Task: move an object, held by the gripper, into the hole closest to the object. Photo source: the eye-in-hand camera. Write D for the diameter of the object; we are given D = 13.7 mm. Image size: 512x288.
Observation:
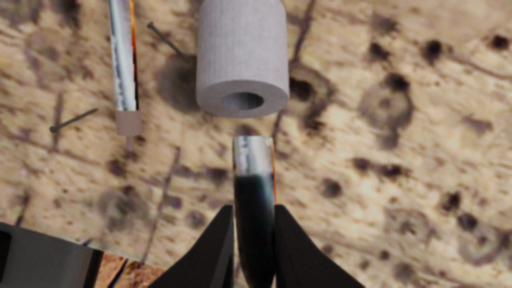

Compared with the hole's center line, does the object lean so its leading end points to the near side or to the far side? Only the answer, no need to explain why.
Near side
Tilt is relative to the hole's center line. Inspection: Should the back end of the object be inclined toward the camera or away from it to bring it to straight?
The back end should be inclined 11° toward the camera.
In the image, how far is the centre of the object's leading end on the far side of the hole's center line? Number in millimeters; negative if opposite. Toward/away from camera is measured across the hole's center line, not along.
-3.4
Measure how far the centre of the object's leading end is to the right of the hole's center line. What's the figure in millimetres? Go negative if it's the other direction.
3.3
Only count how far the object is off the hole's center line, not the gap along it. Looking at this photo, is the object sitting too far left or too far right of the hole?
It's sitting too far right.
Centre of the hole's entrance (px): (242, 101)
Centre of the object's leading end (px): (252, 137)
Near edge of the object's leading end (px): (253, 135)
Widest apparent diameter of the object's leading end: 41 px
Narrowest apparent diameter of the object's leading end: 5 px
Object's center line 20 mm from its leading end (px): (254, 199)
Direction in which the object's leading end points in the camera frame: [-0.03, -0.99, 0.11]
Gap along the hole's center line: 14.6 mm
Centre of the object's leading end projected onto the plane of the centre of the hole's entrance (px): (252, 97)
